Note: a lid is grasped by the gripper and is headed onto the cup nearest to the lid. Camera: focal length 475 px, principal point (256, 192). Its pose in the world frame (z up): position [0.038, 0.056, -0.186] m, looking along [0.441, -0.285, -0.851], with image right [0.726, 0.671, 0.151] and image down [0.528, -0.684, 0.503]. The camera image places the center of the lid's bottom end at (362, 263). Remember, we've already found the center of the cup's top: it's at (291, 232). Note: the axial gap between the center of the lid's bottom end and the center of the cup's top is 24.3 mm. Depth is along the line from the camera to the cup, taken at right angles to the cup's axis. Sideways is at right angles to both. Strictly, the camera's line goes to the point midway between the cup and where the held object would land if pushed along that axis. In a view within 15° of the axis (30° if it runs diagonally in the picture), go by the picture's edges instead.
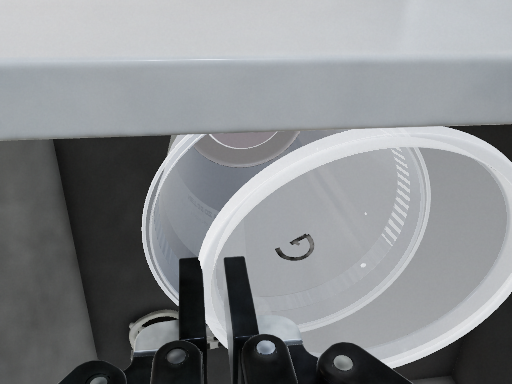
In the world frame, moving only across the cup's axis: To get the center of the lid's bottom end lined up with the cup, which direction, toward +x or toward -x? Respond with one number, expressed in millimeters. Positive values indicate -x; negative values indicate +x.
14
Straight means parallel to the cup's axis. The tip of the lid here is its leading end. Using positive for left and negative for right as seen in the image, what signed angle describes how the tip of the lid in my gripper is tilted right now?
-3°
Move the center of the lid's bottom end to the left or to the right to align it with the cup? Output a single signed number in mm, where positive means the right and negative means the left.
-20
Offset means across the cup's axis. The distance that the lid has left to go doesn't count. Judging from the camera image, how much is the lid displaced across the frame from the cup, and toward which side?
20 mm toward the right
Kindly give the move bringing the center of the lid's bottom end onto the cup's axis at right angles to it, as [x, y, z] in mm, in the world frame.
[-14.3, -15.0, 0.0]
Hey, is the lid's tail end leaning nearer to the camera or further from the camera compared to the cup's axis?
further
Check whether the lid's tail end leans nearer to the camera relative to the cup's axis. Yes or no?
no
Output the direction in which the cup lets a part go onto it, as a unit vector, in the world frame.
[0.00, 0.00, -1.00]
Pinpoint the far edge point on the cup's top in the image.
(336, 323)
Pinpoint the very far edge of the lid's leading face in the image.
(394, 342)
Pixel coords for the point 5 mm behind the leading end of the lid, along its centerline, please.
(367, 273)
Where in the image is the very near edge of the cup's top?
(229, 107)
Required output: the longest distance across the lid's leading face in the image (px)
306
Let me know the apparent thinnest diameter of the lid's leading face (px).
204
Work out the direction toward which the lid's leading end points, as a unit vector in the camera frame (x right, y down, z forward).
[-0.13, -0.59, 0.80]
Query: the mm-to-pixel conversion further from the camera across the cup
2.0
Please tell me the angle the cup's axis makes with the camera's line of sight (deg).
38
